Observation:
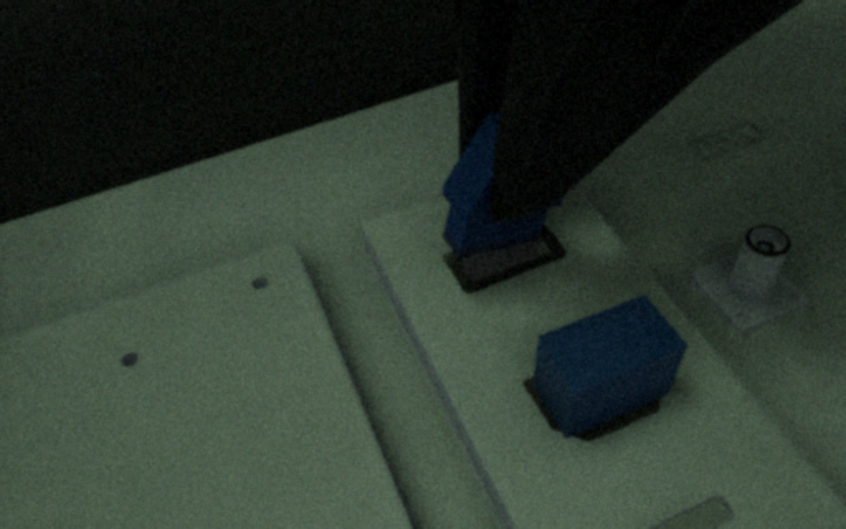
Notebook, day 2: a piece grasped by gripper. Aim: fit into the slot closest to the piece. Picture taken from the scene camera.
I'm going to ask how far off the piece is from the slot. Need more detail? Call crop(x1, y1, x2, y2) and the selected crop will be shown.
crop(370, 200, 560, 390)
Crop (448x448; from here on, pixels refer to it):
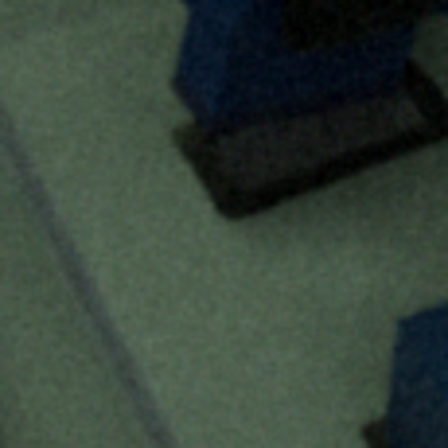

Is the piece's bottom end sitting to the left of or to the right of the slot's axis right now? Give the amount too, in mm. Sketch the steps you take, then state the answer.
Leading end at (284, 91), slot at (318, 130)
Gap along the axis ≈ 13.3 mm
Pushed straight in, it lands at (285, 192)
Its miss has a component of 32.0 px to the left
Scale that way ≈ 11.11 px/mm
Offset = 32.0 / 11.11 = 2.9 mm
Answer: left, 2.9 mm

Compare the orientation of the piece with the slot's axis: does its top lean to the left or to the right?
right

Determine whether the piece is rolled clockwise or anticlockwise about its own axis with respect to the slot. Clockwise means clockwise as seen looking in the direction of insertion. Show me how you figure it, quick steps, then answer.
Across its leading end, its midline runs from (188, 111) to (375, 72)
Matched to the slot, that would run from (185, 106) to (379, 77)
So it's rolled about 4° anticlockwise
Answer: anticlockwise

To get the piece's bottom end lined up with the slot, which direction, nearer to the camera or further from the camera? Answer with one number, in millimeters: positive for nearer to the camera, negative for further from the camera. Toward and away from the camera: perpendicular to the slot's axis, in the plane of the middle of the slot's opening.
-7.4

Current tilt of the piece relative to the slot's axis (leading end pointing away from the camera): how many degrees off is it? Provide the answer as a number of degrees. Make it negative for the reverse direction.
-9

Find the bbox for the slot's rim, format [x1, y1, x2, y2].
[204, 68, 432, 194]

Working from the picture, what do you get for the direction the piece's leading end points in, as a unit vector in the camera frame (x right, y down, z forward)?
[-0.16, 0.75, 0.65]
